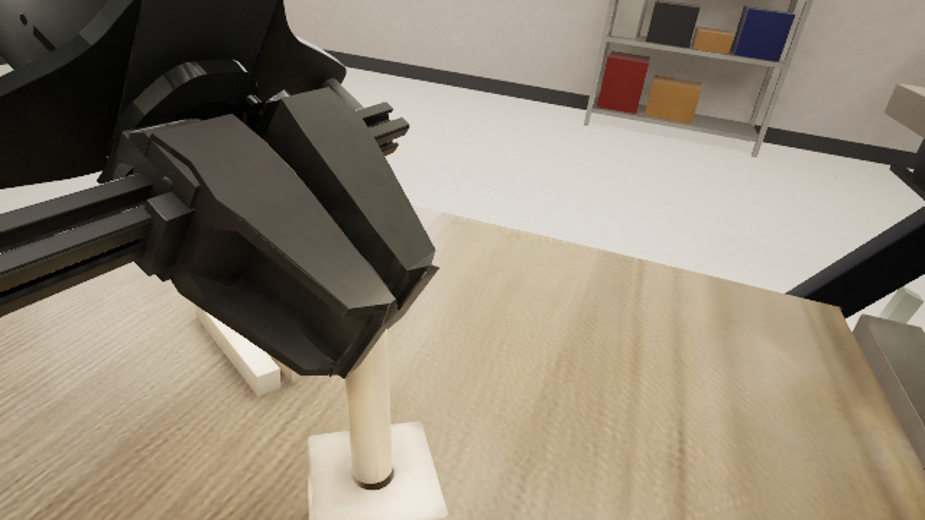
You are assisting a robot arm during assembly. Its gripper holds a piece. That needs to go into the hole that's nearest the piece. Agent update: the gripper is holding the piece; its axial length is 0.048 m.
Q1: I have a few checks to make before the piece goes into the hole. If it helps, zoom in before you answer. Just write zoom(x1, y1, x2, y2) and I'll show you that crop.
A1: zoom(270, 320, 470, 520)
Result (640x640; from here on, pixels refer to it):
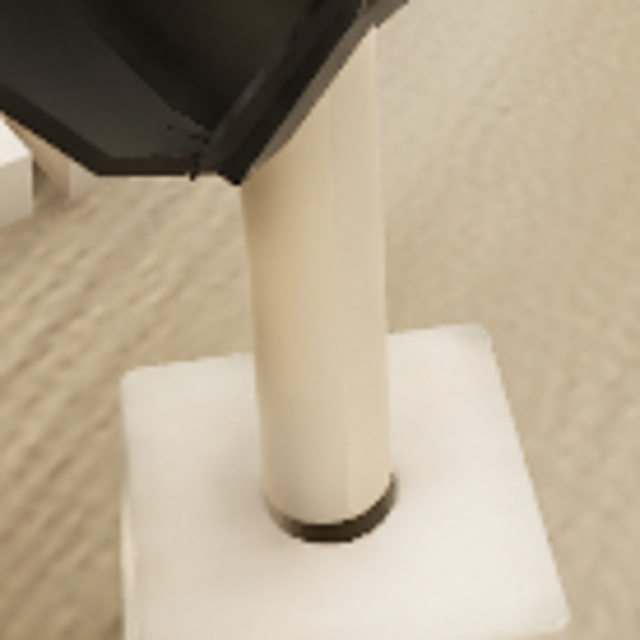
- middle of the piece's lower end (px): (328, 476)
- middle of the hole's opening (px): (330, 487)
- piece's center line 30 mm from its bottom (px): (308, 141)
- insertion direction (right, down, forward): [-0.11, 0.88, 0.47]
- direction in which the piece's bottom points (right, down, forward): [-0.03, 0.89, 0.45]
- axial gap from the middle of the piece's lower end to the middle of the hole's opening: 2 mm
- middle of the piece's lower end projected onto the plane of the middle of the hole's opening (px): (327, 492)
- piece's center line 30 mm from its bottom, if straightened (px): (345, 150)
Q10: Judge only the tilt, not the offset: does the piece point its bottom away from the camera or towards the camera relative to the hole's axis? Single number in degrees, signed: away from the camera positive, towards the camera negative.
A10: -1.7
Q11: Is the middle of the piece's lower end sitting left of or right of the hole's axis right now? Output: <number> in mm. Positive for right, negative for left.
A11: 0
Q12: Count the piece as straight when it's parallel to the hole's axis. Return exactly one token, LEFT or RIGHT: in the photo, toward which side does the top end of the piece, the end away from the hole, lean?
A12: LEFT
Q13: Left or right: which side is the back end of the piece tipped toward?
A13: Left
